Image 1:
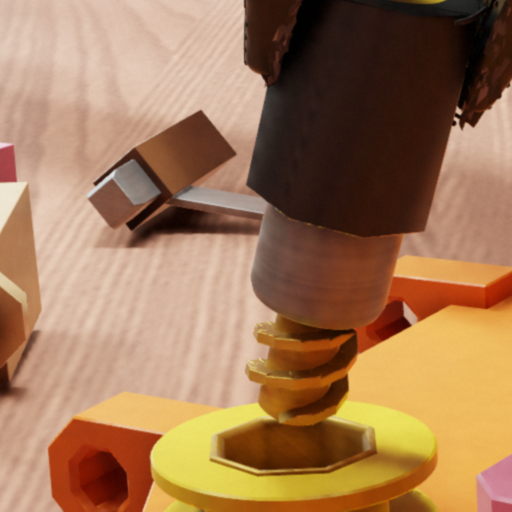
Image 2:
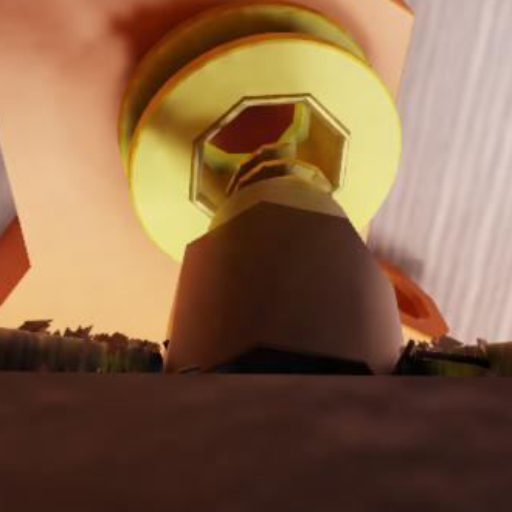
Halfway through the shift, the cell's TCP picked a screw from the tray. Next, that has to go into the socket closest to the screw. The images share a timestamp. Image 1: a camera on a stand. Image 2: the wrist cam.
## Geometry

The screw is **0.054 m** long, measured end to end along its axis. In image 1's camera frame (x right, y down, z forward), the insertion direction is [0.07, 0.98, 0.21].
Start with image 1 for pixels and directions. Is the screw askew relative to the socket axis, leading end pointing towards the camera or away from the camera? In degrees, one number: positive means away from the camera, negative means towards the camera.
10

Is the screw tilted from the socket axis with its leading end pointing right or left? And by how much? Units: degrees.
Left, 15°

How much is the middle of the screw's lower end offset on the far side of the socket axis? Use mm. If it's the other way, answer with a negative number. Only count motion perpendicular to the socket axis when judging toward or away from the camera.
0.1

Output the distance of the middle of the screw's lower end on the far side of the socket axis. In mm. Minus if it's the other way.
0.1
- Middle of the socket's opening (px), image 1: (293, 441)
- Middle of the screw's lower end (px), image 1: (290, 408)
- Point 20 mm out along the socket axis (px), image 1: (283, 279)
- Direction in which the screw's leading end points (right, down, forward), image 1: [-0.18, 0.91, 0.37]
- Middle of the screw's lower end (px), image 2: (279, 187)
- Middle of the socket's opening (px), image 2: (270, 167)
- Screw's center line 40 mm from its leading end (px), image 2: (281, 373)
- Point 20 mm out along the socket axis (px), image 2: (315, 268)
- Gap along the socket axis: 4.2 mm
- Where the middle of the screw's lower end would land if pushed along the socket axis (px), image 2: (271, 167)
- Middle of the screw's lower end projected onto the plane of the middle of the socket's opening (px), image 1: (292, 441)

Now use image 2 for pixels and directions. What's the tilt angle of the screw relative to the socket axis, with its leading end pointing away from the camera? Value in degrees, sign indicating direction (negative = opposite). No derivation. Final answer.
15

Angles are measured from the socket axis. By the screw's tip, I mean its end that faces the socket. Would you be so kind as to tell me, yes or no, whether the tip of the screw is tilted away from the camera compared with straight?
Yes
